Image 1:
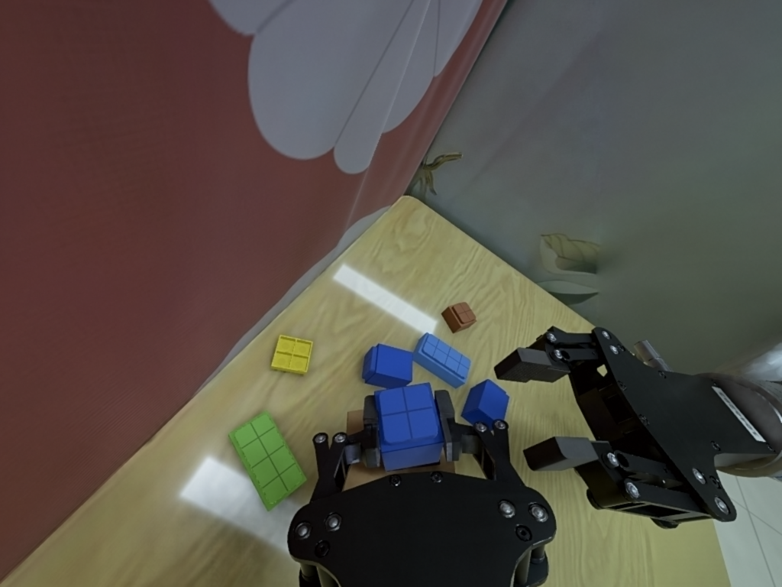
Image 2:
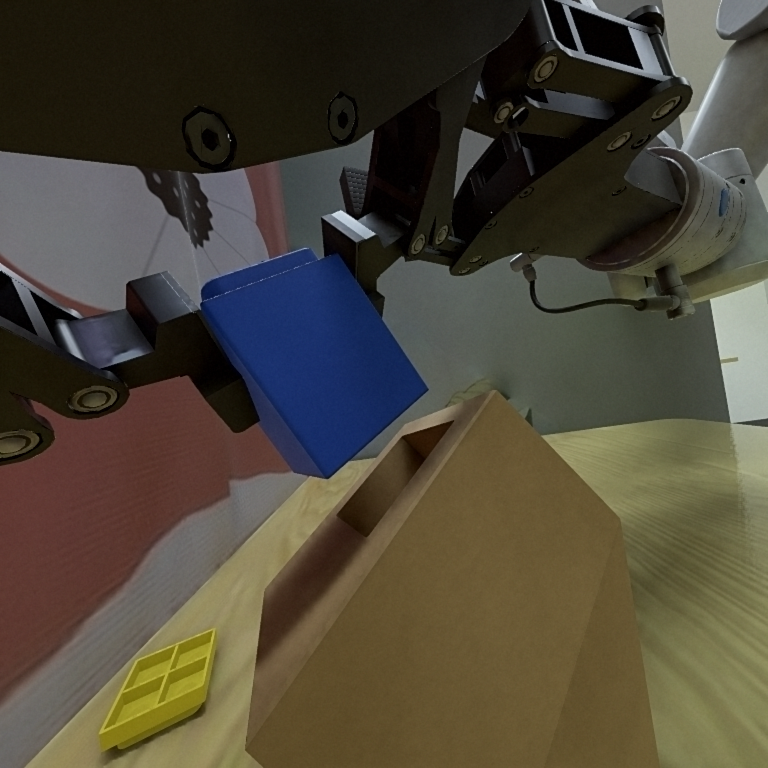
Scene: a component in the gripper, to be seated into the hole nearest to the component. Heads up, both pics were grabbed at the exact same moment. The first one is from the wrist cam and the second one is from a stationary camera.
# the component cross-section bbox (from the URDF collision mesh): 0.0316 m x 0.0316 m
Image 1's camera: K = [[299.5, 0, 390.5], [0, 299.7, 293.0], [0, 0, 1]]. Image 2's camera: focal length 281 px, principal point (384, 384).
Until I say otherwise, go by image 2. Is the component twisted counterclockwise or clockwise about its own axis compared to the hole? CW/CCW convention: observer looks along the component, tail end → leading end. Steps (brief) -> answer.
Across its leading end, its midline runs from (307, 475) to (396, 400)
Matched to the hole, that would run from (306, 475) to (399, 399)
So it's rolled about 5° counterclockwise
Final answer: Counterclockwise
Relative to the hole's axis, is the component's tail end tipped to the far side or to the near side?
Near side
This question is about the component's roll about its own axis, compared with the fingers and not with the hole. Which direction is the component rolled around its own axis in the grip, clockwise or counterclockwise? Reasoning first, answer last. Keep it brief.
Across its leading end, its midline runs from (307, 475) to (396, 400)
Square in the fingers, that would run from (306, 475) to (399, 399)
So it's rolled about 5° counterclockwise
Final answer: Counterclockwise
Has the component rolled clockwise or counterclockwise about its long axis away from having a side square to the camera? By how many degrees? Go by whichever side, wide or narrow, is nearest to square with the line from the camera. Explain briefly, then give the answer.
Across its leading end, its midline runs from (307, 475) to (396, 400)
Square to the camera, that would run from (305, 471) to (405, 399)
So it's rolled about 21° counterclockwise
Final answer: 21 degrees counterclockwise
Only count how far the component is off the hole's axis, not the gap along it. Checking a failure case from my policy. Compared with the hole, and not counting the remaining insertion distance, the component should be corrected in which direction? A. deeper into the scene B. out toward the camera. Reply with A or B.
A
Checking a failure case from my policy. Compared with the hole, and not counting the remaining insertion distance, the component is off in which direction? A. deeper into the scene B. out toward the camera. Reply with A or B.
B
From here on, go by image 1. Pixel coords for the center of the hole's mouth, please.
(410, 440)
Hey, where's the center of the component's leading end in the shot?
(407, 437)
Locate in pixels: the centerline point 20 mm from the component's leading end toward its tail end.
(407, 426)
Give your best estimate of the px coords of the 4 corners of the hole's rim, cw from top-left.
(384, 418), (431, 412), (440, 464), (386, 471)
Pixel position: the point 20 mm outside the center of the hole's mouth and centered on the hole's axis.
(405, 426)
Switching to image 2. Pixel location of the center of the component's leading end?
(357, 434)
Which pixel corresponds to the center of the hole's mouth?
(389, 472)
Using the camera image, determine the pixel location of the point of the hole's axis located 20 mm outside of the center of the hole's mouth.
(338, 420)
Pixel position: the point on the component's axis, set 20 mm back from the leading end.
(312, 370)
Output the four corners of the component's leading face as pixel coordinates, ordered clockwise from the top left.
(293, 473), (372, 409), (430, 388), (328, 480)
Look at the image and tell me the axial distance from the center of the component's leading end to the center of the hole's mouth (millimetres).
14.2
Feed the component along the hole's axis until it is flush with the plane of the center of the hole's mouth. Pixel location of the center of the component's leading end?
(395, 472)
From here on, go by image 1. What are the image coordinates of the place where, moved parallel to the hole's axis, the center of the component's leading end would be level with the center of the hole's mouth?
(411, 447)
